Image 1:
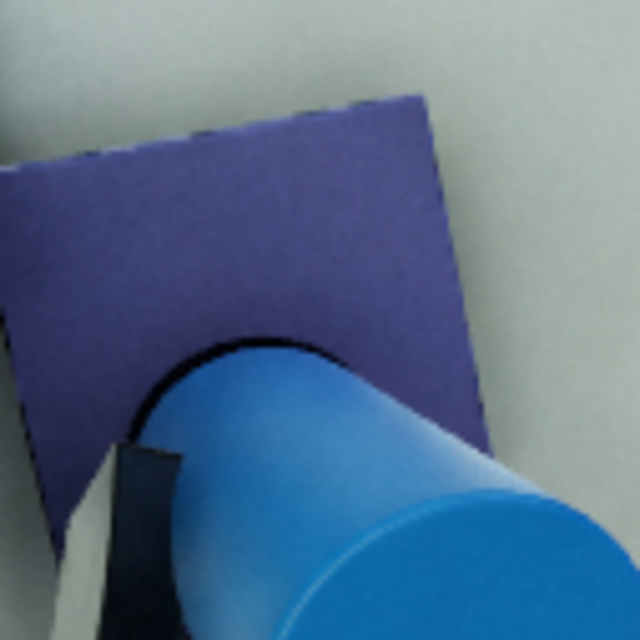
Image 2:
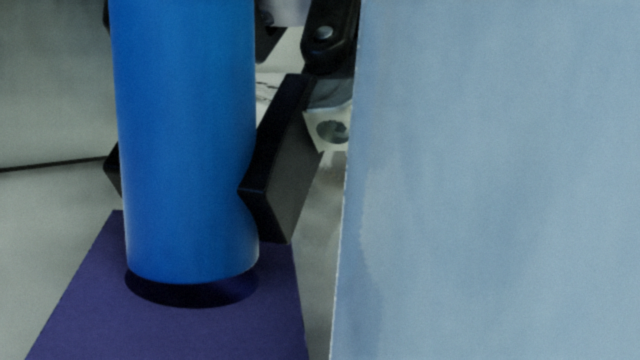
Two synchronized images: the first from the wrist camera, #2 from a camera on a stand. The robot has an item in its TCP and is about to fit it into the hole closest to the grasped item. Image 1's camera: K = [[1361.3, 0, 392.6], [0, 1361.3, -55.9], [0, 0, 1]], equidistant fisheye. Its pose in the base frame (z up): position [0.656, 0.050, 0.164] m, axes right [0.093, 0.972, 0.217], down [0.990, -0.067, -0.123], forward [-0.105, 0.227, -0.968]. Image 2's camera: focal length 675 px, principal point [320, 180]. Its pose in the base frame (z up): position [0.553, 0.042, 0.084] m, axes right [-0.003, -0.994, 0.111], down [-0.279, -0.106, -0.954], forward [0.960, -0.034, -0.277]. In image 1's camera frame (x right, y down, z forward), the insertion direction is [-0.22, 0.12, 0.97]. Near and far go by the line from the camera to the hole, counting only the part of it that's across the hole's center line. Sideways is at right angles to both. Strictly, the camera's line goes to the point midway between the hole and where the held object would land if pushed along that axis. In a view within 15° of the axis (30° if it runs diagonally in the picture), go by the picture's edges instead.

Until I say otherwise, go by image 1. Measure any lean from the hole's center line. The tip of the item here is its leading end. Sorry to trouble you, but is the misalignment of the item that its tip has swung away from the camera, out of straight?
No
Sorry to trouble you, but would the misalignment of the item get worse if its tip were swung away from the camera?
No
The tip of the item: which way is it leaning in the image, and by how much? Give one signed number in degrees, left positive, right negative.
5.1°
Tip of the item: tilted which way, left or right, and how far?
5.1° to the left
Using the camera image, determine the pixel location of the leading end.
[266, 478]
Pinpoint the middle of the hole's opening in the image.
[260, 470]
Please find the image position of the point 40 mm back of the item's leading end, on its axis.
[380, 605]
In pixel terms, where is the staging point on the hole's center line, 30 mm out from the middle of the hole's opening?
[302, 553]
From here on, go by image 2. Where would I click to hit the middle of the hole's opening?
[193, 277]
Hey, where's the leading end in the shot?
[194, 259]
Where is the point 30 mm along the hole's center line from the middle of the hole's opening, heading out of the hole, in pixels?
[201, 152]
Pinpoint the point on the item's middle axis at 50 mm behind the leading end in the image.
[185, 36]
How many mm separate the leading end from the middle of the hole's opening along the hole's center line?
4.7 mm
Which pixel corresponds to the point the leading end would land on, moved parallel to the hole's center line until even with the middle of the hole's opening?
[192, 278]
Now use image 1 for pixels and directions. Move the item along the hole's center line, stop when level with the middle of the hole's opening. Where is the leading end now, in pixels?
[260, 467]
